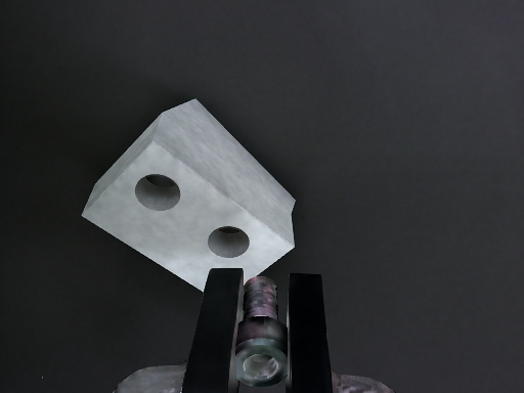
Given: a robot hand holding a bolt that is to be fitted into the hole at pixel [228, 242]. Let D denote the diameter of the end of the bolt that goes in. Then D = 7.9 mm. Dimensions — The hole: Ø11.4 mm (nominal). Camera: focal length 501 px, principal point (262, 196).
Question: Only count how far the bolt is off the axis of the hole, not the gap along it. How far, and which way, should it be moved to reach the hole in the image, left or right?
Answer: 8 mm left

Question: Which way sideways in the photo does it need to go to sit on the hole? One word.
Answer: left

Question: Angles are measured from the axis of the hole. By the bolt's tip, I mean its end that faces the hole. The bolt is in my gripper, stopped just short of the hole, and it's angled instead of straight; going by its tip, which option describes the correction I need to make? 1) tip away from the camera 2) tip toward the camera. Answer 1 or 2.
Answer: 2

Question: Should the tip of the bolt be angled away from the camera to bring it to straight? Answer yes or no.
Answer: no

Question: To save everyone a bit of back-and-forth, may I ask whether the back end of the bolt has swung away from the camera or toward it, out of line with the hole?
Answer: Toward

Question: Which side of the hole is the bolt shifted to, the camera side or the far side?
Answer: The camera side, 4 mm.

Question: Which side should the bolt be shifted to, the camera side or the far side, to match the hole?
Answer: The far side, 4 mm.

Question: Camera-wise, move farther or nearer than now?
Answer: Farther
